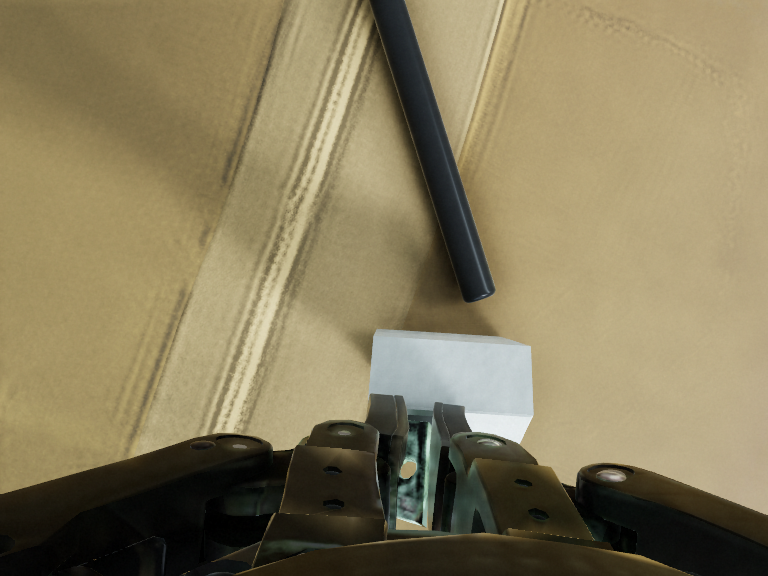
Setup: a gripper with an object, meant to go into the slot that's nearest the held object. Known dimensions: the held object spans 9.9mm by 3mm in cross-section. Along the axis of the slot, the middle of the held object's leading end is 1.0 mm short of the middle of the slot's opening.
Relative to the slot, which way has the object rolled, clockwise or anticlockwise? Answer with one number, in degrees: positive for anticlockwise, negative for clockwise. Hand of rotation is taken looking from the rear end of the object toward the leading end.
20
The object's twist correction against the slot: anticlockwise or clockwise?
The twist correction is clockwise.
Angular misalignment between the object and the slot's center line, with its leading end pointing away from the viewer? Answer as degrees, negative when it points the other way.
-1
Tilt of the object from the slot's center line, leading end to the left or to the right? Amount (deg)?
0 degrees
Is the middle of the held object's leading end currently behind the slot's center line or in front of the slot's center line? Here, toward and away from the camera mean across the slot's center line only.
in front
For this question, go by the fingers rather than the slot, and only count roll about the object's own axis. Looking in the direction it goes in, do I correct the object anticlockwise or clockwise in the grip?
clockwise
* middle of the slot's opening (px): (410,419)
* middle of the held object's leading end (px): (411,419)
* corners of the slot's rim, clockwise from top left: (384,413), (437,416), (435,425), (383,422)
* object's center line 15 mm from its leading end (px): (407,480)
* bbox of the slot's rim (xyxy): [383, 413, 437, 425]
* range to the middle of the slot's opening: 18.8 cm
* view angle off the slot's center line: 68 degrees
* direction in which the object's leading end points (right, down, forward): [0.07, -0.86, 0.50]
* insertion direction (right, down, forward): [0.07, -0.85, 0.52]
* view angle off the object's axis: 70 degrees
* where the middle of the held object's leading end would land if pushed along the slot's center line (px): (411,415)
